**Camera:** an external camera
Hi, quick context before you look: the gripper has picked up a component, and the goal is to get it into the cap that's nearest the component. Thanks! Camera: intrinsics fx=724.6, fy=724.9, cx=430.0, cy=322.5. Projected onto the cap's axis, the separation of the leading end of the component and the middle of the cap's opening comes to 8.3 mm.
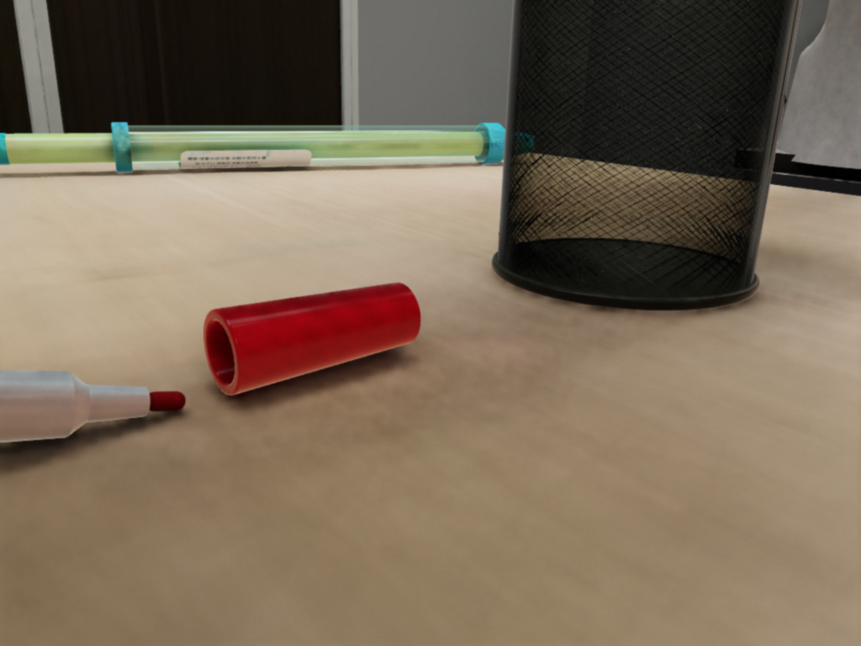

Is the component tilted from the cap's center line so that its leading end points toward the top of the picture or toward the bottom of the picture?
Down
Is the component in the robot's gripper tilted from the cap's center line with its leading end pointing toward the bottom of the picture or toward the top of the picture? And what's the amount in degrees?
12° down
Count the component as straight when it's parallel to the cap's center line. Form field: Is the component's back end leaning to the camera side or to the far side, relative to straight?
The back end leans 5° to the camera side.
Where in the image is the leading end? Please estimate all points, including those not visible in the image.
(184, 400)
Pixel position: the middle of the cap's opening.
(220, 352)
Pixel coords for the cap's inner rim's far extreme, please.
(209, 356)
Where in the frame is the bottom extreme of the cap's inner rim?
(227, 384)
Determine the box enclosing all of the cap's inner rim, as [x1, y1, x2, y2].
[207, 320, 233, 384]
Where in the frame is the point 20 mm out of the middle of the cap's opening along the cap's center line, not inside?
(109, 377)
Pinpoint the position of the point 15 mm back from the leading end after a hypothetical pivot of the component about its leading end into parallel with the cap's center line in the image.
(98, 422)
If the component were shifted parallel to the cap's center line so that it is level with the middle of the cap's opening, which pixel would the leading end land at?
(227, 389)
